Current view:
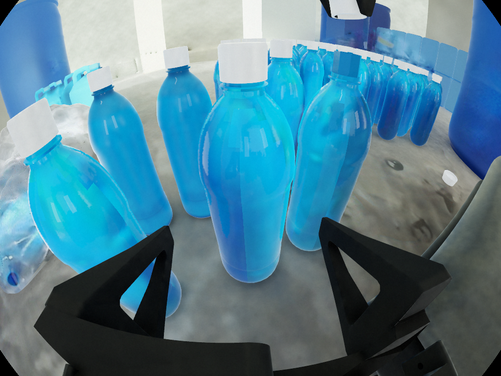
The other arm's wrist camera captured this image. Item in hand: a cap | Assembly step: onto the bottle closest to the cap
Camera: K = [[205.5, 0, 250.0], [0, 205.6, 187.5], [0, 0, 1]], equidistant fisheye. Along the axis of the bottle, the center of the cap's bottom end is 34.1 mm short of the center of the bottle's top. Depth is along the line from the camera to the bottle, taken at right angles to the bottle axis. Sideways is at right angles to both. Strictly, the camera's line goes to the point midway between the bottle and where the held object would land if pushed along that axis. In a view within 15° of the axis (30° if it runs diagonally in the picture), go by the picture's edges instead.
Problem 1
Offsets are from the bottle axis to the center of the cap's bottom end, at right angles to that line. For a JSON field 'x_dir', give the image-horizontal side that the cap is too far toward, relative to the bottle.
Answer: left
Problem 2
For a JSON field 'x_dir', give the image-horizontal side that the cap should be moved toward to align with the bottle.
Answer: right
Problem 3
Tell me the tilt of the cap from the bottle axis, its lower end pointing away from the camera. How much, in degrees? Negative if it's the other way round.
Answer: -3
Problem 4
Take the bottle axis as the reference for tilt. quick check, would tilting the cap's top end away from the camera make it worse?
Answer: yes
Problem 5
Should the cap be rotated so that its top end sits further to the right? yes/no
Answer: yes
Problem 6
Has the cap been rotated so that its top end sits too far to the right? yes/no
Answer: no
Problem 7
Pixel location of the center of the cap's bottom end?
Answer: [349, 16]
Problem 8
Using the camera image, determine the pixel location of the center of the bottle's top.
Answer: [348, 53]
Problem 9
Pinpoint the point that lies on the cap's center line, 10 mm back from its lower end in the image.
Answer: [347, 6]
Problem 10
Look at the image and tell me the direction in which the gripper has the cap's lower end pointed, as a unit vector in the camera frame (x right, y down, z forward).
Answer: [0.16, 0.81, 0.57]
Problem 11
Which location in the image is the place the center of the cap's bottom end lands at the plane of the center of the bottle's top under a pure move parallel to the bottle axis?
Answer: [346, 52]
